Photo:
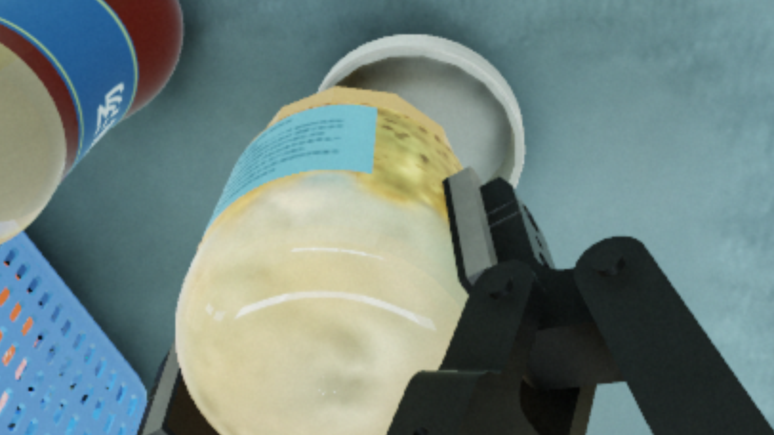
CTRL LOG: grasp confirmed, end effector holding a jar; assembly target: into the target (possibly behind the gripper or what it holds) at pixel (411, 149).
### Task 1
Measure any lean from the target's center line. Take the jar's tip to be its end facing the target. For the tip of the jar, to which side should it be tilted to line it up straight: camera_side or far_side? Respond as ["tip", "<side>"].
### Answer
["tip", "camera_side"]
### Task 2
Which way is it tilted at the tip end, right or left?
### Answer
left
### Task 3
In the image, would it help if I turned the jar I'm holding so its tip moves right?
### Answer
Yes
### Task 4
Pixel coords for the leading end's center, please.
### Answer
[353, 188]
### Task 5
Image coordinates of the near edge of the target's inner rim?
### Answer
[433, 57]
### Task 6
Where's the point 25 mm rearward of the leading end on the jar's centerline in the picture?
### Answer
[347, 236]
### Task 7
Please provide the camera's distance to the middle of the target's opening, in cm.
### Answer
24.4 cm
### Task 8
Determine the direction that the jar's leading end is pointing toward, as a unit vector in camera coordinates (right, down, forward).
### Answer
[0.06, -0.32, 0.95]
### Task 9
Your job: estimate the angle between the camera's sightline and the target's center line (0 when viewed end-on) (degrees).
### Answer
30
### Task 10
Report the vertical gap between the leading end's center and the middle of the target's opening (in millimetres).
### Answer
26.8
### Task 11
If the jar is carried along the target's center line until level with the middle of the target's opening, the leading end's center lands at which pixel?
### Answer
[366, 143]
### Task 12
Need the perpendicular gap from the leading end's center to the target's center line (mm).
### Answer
14.6
